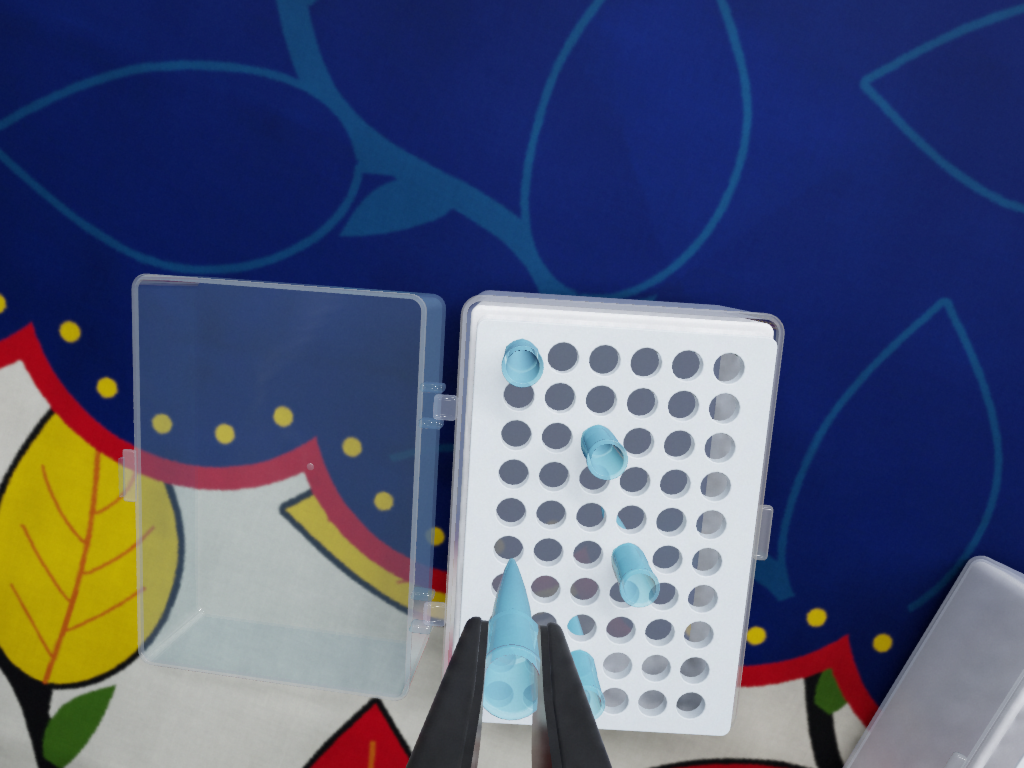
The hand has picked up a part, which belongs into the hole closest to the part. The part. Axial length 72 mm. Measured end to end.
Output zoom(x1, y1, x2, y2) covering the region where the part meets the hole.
zoom(390, 430, 620, 660)
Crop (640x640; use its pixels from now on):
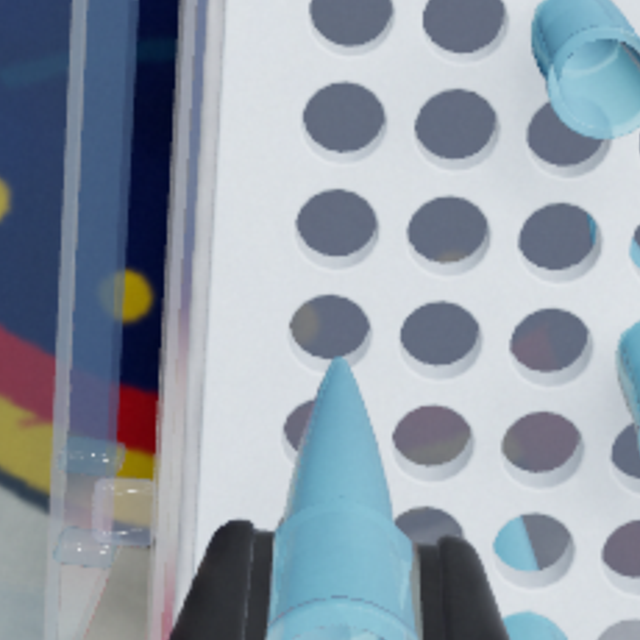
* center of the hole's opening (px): (336, 230)
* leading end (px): (339, 365)
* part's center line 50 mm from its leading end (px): (338, 564)
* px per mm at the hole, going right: 10.6
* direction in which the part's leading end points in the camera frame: [0.00, 0.00, 1.00]
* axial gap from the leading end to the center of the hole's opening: 32.6 mm
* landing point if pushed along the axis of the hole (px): (338, 230)
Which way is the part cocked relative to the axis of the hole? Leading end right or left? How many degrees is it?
0°
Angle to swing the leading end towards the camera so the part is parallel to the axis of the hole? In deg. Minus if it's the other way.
+10
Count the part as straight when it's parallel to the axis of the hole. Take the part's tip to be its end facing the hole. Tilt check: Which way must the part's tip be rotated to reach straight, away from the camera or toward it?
The tip must be rotated 10° toward the camera.
